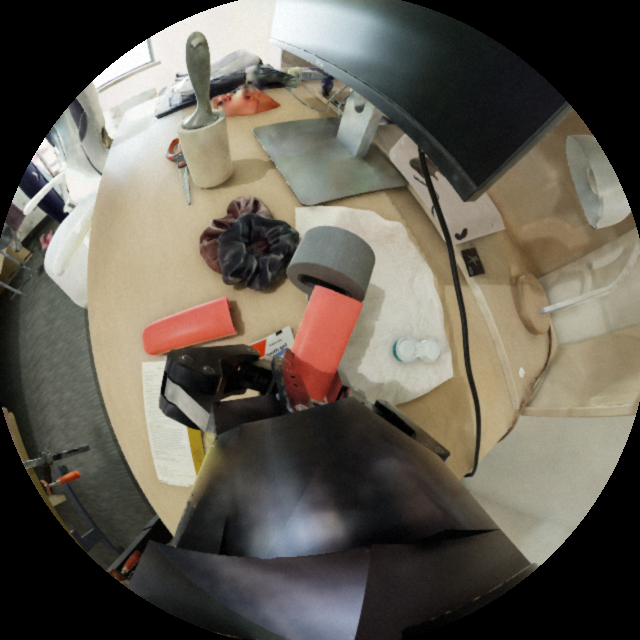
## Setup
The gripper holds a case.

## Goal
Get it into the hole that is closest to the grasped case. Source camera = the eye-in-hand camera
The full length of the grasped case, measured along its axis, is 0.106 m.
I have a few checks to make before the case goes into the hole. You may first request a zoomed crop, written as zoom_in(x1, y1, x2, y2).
zoom_in(250, 250, 420, 420)
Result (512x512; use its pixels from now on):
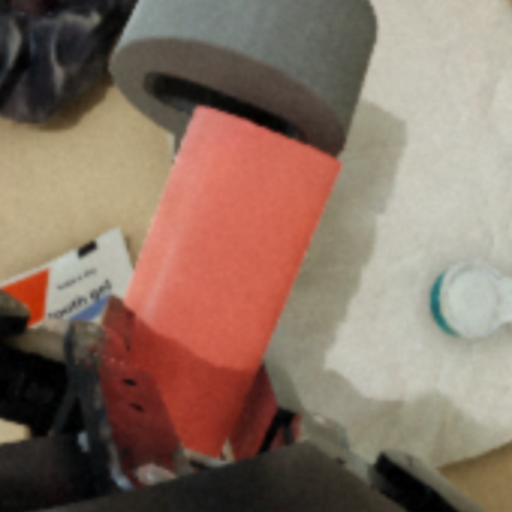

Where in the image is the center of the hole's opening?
(224, 111)

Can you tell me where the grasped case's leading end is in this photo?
(268, 138)

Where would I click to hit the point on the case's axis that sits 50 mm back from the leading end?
(198, 313)

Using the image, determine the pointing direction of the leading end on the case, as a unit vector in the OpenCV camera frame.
[0.37, -0.91, 0.16]

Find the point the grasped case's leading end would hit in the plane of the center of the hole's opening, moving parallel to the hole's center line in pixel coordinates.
(273, 123)

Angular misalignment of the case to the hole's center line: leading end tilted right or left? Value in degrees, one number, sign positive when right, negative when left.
1

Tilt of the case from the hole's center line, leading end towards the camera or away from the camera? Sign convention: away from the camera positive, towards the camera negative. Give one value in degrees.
-6

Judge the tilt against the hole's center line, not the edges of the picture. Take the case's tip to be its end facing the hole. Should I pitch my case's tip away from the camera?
Yes.

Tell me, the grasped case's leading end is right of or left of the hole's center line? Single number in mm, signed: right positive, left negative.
13.9

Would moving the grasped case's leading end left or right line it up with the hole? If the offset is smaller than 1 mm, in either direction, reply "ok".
Left

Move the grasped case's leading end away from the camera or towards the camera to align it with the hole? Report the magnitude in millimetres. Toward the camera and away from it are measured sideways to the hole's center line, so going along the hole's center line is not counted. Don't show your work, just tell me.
Away, 4.3 mm

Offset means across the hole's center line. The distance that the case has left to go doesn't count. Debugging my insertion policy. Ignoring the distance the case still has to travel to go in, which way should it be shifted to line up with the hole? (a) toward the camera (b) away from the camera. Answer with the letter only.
b
